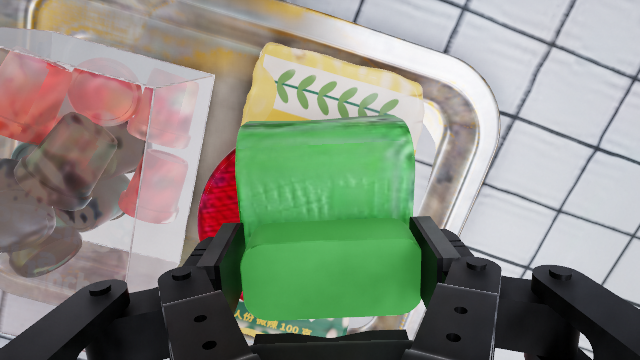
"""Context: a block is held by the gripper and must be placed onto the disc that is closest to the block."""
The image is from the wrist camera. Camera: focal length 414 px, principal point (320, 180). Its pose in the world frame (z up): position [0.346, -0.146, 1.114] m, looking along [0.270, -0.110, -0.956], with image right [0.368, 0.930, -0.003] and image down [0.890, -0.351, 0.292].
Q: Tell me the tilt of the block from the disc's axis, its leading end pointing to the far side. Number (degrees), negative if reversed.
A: 2
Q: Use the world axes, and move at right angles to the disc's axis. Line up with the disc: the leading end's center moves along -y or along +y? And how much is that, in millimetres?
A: -y, 17.0 mm
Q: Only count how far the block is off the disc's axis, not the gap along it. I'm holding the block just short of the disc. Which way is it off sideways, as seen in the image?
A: Right.
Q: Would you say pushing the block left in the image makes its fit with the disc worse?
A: No
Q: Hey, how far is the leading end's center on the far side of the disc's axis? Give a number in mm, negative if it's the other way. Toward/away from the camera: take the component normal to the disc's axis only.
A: -22.0
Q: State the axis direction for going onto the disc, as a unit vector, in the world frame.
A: [0.00, 0.00, -1.00]
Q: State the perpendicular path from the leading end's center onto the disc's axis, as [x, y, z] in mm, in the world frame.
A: [16.3, -17.0, 0.0]
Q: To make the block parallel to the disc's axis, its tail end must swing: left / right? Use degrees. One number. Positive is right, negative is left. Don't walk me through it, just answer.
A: 0
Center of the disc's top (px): (301, 230)
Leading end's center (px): (323, 189)
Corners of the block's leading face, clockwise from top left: (244, 120), (395, 114), (395, 251), (257, 257)
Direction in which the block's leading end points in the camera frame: [-0.01, -0.26, 0.97]
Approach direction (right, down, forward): [0.00, -0.29, 0.96]
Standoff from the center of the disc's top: 2.7 mm
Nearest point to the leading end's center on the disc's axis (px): (301, 233)
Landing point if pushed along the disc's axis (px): (323, 187)
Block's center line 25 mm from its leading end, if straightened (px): (323, 209)
